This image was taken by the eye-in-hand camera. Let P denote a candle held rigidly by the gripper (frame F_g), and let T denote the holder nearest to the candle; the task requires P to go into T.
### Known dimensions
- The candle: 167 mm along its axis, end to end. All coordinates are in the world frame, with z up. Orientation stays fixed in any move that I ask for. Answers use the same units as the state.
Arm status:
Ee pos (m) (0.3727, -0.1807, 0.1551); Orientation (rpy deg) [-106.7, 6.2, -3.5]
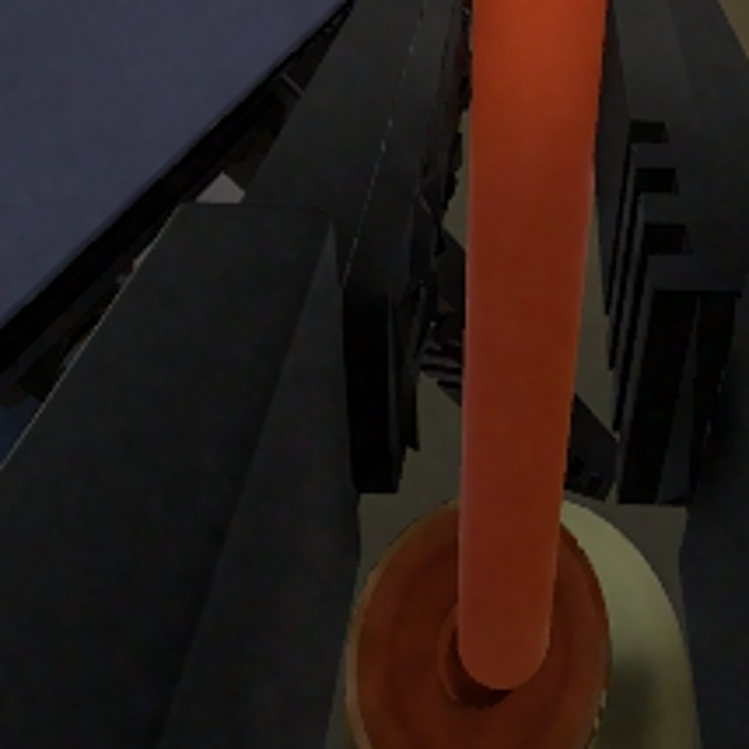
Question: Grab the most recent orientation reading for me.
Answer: [-106.7, 6.2, -3.5]

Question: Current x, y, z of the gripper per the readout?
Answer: (0.3727, -0.1807, 0.1551)

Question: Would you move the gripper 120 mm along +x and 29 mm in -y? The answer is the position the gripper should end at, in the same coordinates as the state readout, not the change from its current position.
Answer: (0.4927, -0.2097, 0.1551)
